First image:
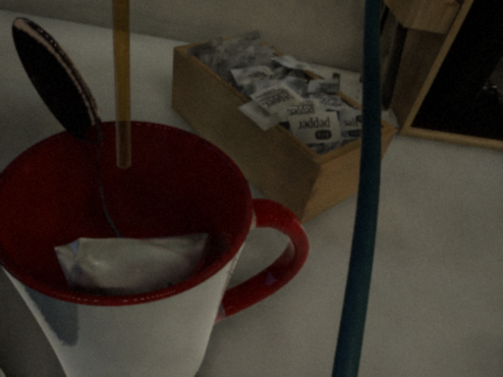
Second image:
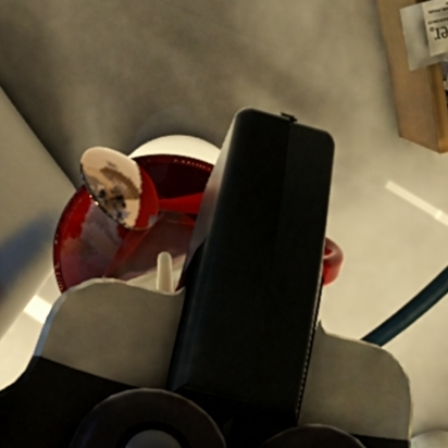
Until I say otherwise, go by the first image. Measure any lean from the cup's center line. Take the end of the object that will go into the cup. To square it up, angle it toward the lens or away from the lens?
Away from the lens
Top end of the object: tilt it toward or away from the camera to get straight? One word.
toward
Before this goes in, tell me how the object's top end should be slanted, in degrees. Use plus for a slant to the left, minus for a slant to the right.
+2°
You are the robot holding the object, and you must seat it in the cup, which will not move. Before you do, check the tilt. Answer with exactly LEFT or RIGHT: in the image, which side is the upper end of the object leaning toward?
RIGHT
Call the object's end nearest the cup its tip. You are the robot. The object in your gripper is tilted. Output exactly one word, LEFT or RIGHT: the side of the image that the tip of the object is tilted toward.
LEFT
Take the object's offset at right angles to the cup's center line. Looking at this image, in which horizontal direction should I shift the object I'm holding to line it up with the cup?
To the right.
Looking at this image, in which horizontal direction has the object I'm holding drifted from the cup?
To the left.
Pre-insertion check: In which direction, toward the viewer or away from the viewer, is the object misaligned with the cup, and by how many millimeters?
Away from the viewer, 6.2 mm
